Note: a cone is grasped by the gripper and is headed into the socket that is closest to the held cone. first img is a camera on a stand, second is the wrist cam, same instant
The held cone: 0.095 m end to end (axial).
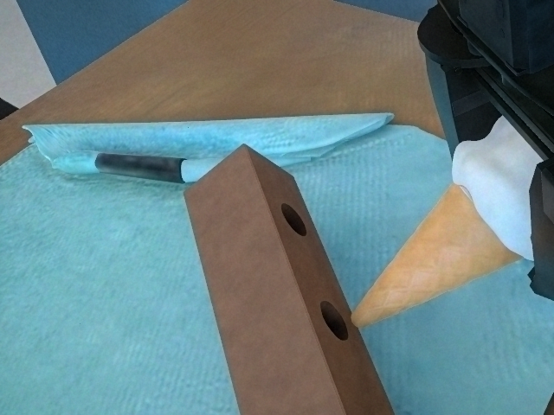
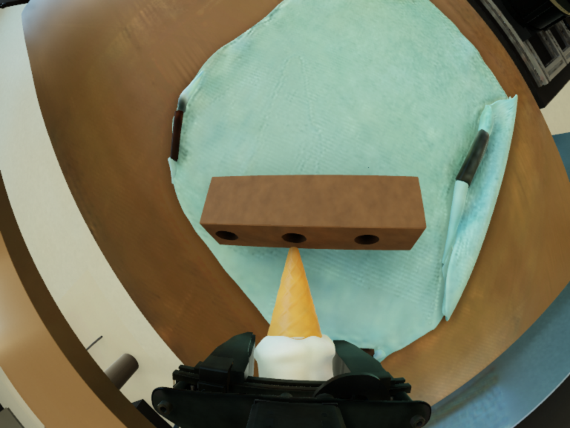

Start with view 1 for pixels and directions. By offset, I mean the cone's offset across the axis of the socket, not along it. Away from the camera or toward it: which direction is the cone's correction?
Toward the camera.
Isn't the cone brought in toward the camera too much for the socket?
No
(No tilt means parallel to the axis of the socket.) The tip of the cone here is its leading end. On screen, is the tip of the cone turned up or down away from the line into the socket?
down
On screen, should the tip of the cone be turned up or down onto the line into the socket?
up
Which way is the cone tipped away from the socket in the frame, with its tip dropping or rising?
dropping
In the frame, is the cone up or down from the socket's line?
It's down from the line in the frame.
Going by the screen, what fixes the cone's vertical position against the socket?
Bring it higher
